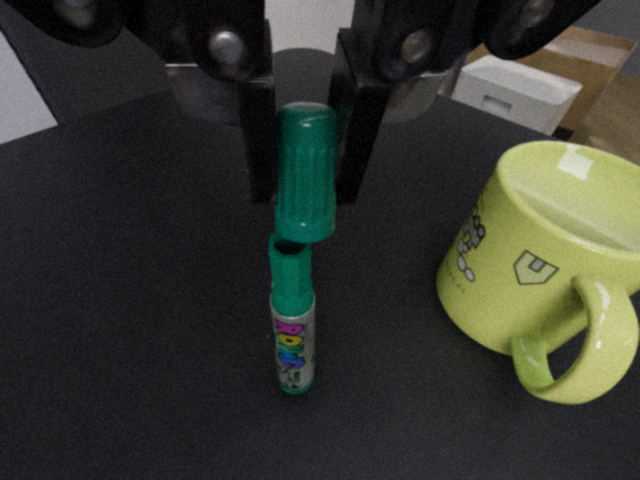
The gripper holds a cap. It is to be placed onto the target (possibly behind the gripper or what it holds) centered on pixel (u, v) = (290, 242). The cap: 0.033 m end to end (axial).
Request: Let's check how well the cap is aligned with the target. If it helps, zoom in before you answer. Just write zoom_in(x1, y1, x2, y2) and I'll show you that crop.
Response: zoom_in(170, 10, 440, 280)
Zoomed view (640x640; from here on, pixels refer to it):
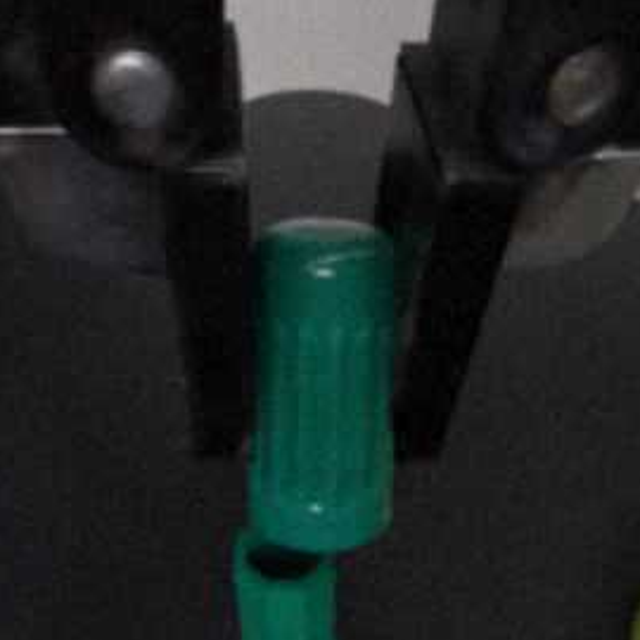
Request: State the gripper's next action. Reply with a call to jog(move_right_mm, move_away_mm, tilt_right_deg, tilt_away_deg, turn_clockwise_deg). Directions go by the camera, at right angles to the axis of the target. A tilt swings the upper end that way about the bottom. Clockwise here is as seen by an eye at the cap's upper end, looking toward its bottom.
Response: jog(-4.5, -2.9, -1, -15, 0)
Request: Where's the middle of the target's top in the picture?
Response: (285, 550)
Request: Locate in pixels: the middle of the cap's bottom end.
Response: (321, 513)
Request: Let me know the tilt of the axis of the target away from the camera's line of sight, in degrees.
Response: 41 degrees
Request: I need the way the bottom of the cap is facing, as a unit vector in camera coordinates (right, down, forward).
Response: [-0.05, 0.83, 0.56]
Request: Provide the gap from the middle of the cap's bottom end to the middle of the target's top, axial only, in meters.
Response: 0.0033 m
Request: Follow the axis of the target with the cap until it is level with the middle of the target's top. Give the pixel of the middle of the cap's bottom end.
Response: (320, 531)
